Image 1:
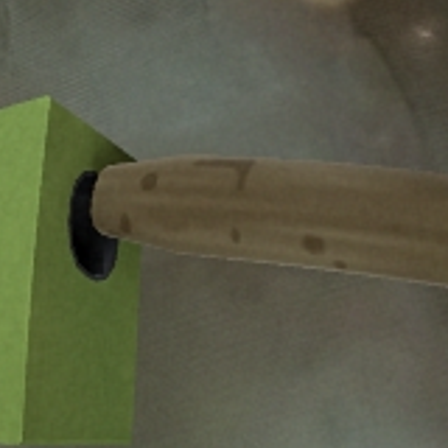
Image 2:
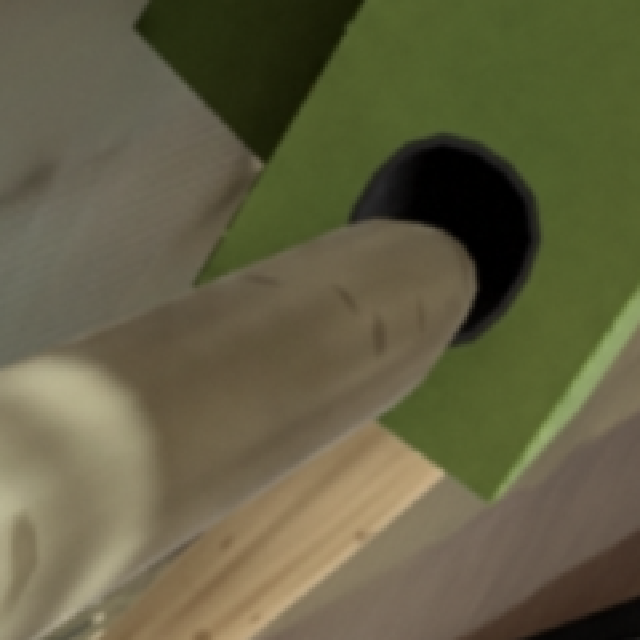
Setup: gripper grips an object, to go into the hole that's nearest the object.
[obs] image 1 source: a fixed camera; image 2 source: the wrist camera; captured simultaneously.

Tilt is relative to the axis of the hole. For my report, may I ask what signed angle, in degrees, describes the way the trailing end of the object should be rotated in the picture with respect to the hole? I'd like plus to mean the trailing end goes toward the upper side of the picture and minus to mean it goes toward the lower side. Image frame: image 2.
-8°

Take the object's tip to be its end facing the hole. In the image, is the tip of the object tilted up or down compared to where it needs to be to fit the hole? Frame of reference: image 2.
down

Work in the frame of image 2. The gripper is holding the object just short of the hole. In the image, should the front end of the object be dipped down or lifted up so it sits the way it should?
up

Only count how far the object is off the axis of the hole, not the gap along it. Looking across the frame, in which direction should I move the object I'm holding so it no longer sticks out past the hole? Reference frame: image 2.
To the right.

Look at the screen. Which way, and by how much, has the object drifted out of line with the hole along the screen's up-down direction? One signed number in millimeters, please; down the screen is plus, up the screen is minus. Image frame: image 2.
+5.0 mm

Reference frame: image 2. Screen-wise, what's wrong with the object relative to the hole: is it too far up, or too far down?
It's too far down on the screen.

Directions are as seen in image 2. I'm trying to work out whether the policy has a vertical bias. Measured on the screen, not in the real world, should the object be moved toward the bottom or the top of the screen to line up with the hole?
Top

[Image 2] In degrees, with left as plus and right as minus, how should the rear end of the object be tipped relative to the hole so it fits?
+4°

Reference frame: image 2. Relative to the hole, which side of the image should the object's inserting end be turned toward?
Right
